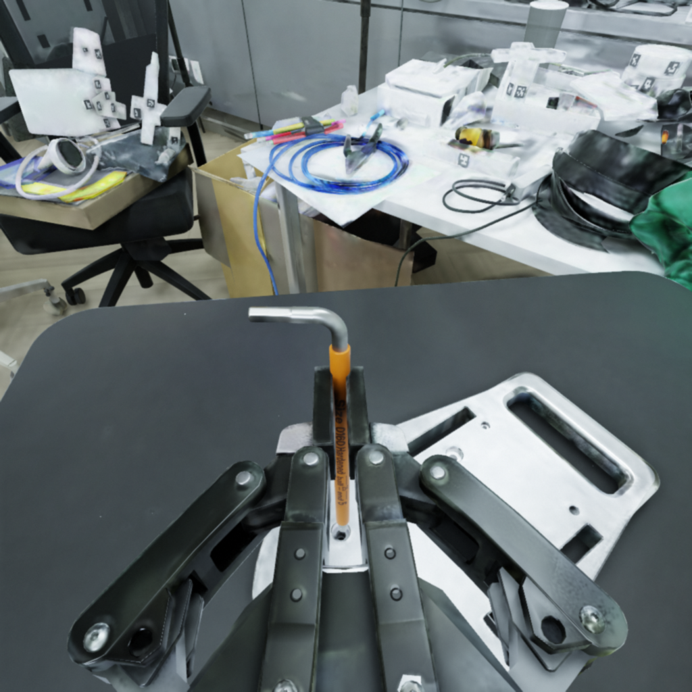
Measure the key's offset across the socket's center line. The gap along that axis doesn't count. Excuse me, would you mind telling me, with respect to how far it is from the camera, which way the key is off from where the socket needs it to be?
Too near the camera

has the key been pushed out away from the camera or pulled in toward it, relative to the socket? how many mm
pulled in toward the camera, 9.9 mm

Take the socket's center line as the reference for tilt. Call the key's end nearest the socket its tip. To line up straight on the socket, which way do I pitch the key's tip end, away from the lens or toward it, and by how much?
Away from the lens, 5°

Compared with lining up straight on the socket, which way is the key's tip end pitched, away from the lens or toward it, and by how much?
Toward the lens, 5°

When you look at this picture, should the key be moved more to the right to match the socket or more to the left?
left
